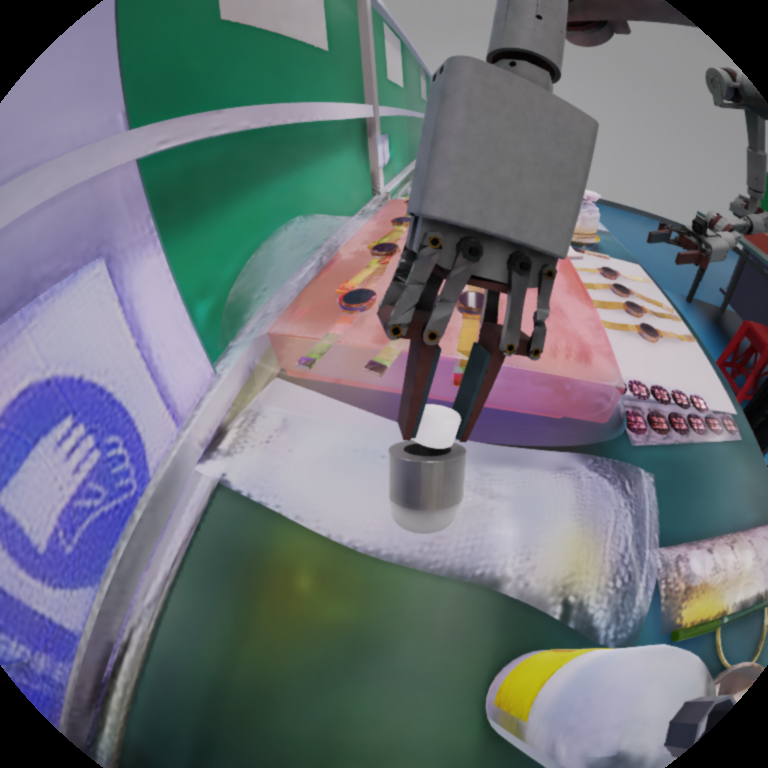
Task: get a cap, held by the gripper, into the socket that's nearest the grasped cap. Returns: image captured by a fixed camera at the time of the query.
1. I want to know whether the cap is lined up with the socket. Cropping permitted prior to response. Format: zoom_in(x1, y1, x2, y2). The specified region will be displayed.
zoom_in(390, 380, 490, 480)
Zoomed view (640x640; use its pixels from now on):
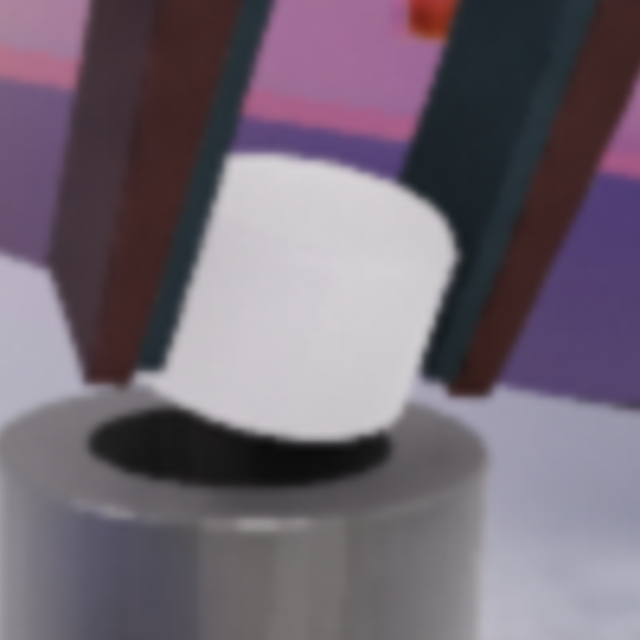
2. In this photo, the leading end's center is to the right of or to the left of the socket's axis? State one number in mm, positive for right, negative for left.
+2.5
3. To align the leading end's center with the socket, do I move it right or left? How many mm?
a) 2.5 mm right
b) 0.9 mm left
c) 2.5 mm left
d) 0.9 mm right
c
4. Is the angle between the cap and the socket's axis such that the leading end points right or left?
Left
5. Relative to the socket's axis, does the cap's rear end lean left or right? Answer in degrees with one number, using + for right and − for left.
+11
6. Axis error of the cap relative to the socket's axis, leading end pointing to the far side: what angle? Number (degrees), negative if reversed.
+10
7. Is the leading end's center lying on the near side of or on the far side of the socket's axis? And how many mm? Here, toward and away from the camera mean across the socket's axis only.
Can't tell exactly from this view: probably between 5.0 mm to the near side and 6.0 mm to the far side. A closer look or another angle would help.
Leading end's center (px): (266, 373)
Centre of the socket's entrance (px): (239, 442)
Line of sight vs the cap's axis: 66°
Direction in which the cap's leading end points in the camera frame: [-0.16, 0.95, 0.27]
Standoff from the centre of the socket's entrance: 7.7 mm
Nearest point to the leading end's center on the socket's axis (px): (241, 369)
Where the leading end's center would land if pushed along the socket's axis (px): (265, 447)
